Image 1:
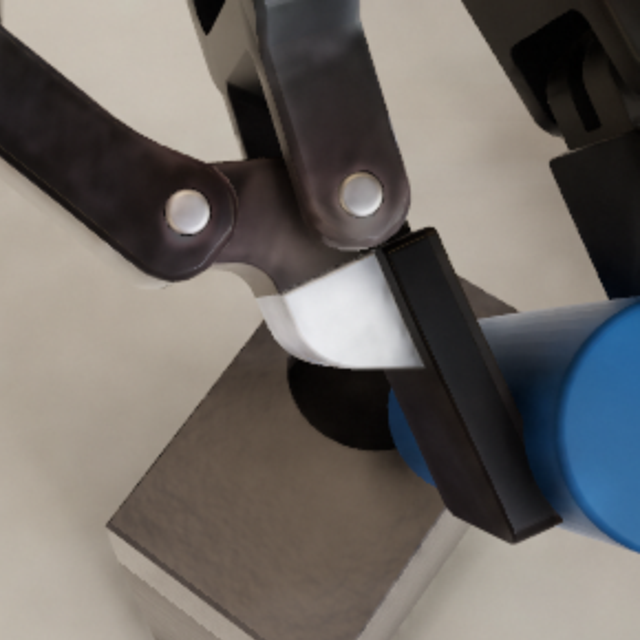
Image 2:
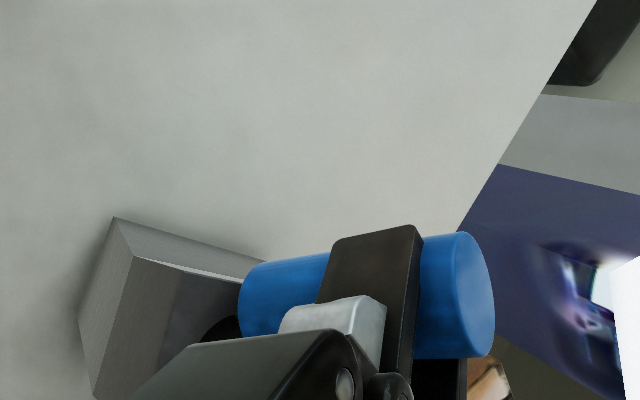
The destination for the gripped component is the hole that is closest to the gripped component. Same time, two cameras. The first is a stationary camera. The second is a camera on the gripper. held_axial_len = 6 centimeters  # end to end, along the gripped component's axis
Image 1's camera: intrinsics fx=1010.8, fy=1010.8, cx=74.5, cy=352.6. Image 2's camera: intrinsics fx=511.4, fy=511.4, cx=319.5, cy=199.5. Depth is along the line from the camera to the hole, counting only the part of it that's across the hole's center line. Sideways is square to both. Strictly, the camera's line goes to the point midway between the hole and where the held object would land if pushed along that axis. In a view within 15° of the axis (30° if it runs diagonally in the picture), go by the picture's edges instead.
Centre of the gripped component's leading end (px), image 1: (473, 408)
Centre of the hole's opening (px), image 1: (372, 369)
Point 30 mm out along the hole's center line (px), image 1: (404, 300)
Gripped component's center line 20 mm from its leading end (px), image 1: (526, 413)
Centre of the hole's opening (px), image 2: (236, 363)
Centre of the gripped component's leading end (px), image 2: (270, 311)
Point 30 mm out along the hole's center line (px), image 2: (299, 395)
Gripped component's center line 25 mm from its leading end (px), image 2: (344, 304)
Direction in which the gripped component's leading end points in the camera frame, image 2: [-0.84, 0.18, 0.52]
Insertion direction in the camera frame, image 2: [-0.66, -0.03, 0.75]
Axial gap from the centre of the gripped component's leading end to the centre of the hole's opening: 9.6 mm
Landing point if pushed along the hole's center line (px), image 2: (251, 304)
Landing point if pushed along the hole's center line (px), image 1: (459, 425)

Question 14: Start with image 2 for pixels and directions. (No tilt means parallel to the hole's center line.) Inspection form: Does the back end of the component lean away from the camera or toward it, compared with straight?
The back end leans 9° away from the camera.

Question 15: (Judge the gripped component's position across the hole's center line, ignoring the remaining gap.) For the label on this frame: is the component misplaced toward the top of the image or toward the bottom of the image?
Top

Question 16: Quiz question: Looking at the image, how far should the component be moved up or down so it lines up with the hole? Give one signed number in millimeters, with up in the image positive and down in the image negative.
-17.2 mm

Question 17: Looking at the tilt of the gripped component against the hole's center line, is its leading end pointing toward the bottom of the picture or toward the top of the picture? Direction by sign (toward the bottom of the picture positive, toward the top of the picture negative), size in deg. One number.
19

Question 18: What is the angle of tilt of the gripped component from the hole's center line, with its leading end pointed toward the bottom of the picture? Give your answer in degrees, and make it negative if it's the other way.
19

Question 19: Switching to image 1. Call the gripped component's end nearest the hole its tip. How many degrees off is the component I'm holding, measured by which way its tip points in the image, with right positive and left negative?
-5°

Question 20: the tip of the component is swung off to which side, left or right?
left

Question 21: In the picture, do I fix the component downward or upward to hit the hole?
Fix it upward in the picture.

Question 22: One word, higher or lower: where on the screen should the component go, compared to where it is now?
higher
